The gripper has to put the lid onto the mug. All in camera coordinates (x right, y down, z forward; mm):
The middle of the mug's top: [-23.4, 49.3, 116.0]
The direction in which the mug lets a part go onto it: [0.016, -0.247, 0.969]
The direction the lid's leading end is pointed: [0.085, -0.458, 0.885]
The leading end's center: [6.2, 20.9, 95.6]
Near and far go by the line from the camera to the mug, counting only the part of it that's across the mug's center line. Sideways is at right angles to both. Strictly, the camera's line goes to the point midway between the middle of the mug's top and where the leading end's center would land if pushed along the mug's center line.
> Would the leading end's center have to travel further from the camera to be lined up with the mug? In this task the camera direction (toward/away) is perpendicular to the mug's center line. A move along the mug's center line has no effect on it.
Yes
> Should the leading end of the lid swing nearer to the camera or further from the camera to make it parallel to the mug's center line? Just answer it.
Further
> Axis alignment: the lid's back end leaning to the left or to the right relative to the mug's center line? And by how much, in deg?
Left, 2°
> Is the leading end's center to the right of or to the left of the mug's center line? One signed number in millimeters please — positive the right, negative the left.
24.0
